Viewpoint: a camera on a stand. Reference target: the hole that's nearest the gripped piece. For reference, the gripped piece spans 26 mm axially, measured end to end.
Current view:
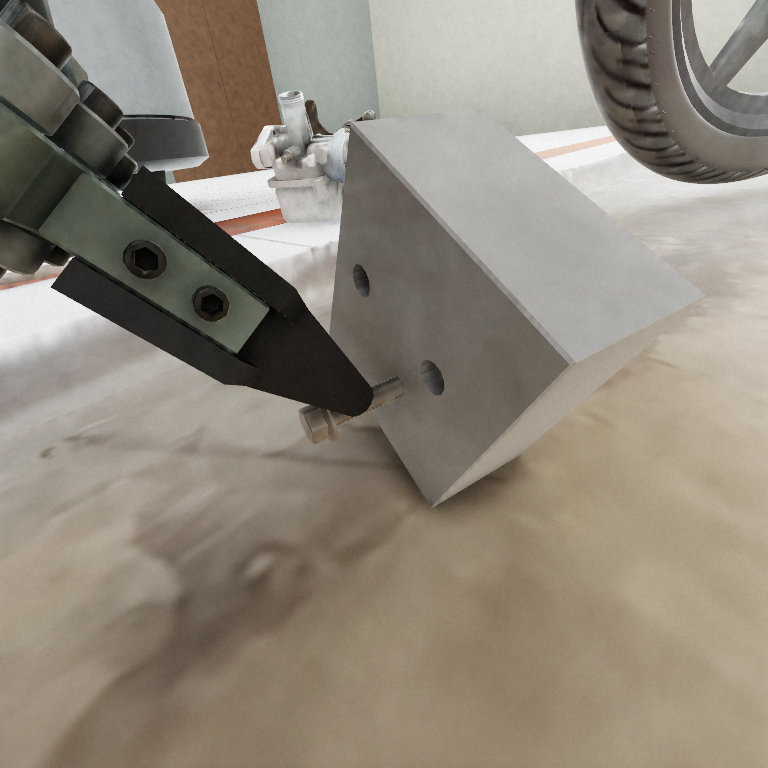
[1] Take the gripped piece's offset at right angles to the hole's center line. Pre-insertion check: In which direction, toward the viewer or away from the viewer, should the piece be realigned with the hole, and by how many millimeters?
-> Toward the viewer, 10 mm
